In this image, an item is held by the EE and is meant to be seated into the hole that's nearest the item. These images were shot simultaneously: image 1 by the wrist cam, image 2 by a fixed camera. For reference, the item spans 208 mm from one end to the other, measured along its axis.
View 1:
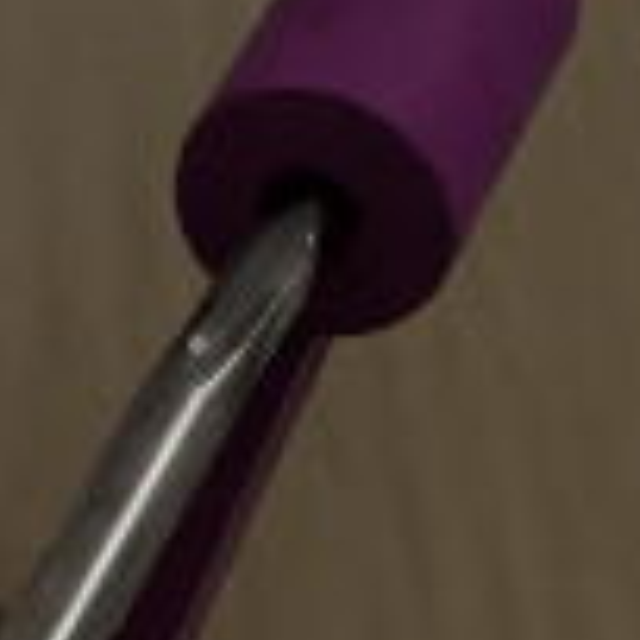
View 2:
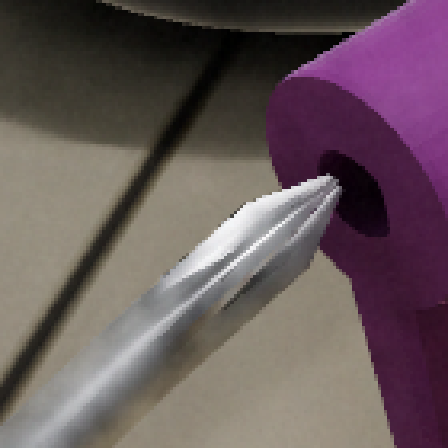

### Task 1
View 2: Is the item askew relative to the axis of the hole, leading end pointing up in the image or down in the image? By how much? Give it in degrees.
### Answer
Up, 10°

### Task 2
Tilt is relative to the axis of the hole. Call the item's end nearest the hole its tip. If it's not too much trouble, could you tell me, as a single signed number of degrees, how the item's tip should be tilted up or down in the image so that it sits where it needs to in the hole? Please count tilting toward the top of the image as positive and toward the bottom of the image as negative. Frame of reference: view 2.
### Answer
-10°

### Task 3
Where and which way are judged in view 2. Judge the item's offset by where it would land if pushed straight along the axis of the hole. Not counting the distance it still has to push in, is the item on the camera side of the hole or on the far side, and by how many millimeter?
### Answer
On the camera side, 1.0 mm.

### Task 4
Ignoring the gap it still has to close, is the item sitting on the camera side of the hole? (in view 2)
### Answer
Yes

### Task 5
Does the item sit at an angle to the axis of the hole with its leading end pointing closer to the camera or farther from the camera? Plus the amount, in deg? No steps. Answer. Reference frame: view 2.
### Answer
Closer, 10°

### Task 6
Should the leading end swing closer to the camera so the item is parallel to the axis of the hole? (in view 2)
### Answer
No
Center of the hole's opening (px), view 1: (311, 215)
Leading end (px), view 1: (312, 205)
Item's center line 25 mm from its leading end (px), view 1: (119, 538)
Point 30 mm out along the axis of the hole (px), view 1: (121, 541)
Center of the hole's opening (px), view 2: (353, 194)
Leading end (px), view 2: (334, 182)
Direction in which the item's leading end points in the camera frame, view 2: [0.73, -0.67, 0.09]
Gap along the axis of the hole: 1.1 mm
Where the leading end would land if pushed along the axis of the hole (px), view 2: (348, 173)
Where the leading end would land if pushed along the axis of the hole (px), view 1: (319, 194)
